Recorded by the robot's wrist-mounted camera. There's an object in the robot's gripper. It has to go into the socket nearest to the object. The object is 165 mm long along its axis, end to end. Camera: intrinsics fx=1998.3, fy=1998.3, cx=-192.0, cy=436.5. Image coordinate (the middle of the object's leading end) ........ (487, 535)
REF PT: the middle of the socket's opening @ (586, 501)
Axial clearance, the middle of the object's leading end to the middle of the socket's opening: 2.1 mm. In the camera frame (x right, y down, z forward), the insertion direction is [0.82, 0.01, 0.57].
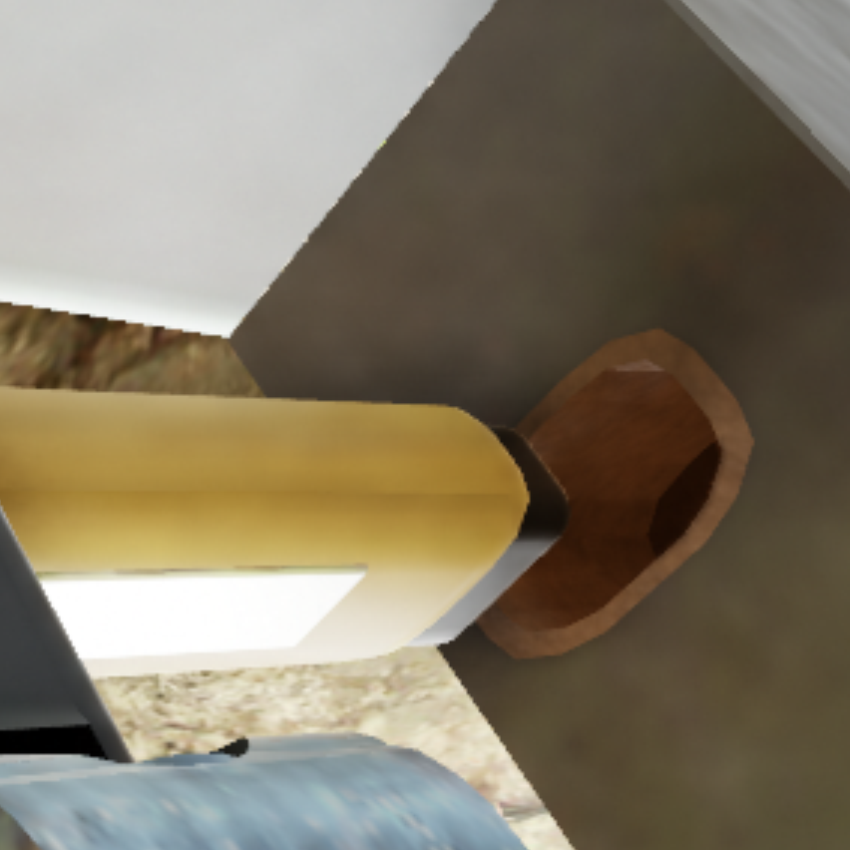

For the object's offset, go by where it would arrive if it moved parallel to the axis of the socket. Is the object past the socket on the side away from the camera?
Yes
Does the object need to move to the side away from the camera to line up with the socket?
No
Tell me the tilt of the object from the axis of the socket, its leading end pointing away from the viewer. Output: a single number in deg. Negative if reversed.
-1
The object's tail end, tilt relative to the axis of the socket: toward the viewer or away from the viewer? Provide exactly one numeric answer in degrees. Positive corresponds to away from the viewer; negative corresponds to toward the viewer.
1
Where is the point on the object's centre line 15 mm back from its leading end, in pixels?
(289, 538)
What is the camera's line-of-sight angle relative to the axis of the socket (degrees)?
34
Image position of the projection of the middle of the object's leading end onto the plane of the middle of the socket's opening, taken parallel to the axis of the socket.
(511, 535)
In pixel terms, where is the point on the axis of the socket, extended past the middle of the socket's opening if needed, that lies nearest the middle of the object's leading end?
(562, 501)
